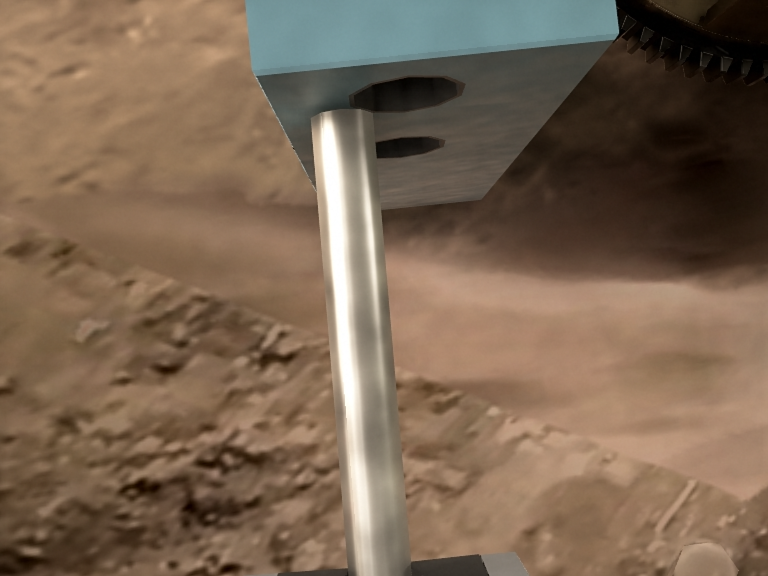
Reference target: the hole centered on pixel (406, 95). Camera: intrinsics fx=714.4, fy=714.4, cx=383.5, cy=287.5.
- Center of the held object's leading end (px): (342, 118)
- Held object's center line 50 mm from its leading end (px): (372, 479)
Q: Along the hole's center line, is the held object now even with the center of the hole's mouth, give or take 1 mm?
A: Yes
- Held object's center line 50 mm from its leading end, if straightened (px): (379, 478)
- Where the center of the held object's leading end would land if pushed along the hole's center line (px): (341, 113)
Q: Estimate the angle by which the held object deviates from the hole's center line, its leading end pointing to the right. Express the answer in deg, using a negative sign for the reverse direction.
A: 1
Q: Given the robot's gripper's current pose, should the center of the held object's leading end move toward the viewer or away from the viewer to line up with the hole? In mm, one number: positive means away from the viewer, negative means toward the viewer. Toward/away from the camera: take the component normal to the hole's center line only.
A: -5
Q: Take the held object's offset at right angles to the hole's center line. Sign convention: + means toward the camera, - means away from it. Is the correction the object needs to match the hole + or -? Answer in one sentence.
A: The correction is +.
